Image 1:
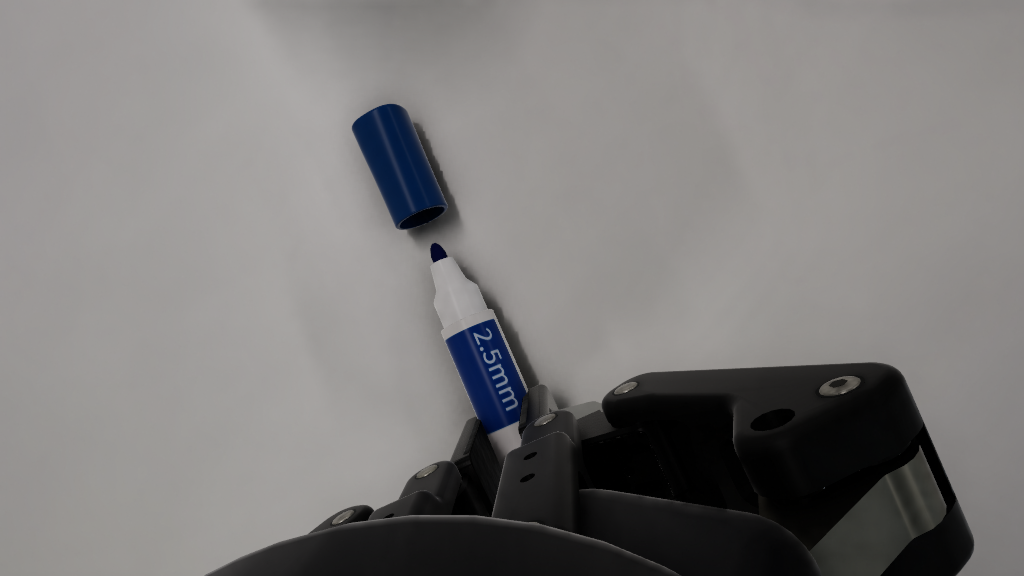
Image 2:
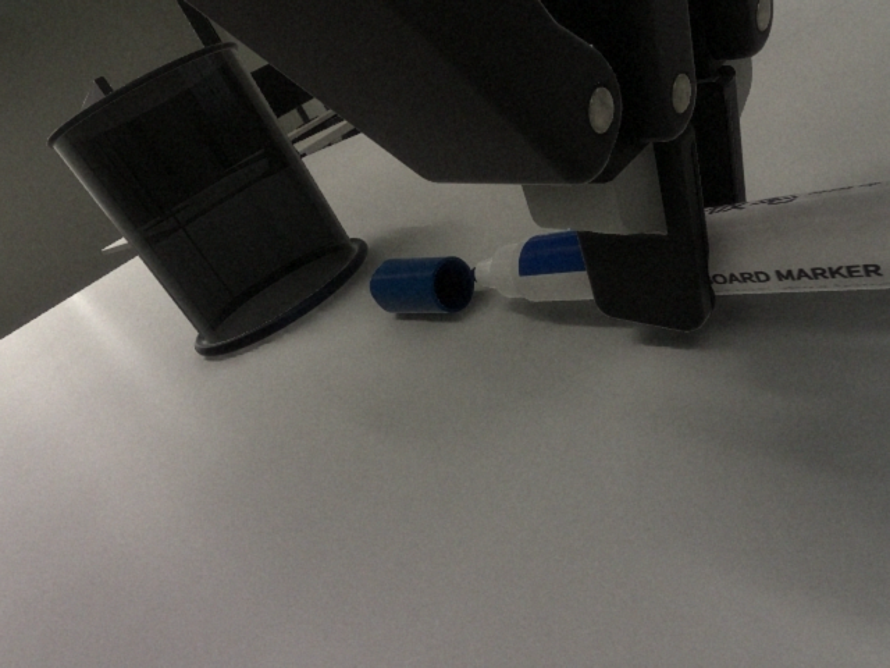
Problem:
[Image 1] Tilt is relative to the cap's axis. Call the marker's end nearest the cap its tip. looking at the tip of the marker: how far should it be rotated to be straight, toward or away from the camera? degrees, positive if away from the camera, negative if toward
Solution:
-2.4°

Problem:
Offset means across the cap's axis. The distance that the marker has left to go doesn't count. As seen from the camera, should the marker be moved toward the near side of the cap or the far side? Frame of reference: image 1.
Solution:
far

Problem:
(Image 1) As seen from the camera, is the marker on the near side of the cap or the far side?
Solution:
near

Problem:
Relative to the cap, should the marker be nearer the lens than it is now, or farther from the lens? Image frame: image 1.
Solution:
Farther
